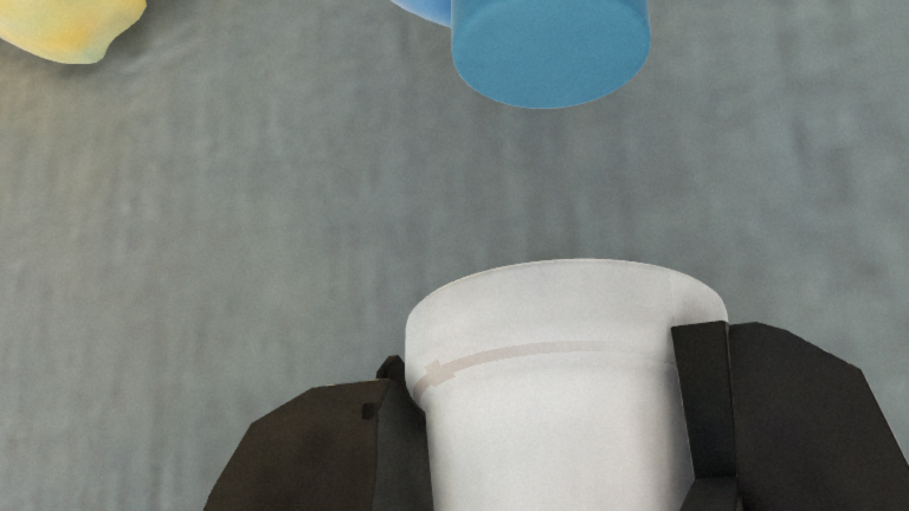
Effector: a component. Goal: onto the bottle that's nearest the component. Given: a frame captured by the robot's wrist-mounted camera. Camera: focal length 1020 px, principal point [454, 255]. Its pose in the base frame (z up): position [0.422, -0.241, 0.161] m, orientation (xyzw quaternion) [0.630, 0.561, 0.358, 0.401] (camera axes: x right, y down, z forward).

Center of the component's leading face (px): [563, 321]
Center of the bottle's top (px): [551, 56]
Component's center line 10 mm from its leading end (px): [571, 446]
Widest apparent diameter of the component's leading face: 319 px
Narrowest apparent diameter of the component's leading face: 116 px
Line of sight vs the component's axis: 68.9°
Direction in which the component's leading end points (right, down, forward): [-0.01, -0.91, 0.42]
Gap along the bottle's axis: 0.018 m
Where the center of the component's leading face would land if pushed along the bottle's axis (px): [554, 126]
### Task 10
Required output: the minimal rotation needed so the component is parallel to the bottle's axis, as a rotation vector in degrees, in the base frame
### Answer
[0, 0, 0]
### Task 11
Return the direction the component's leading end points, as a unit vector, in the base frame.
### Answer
[0.00, -0.01, -1.00]
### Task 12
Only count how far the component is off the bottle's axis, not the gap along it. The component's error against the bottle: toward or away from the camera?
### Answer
Away
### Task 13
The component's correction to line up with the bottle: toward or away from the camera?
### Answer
Toward
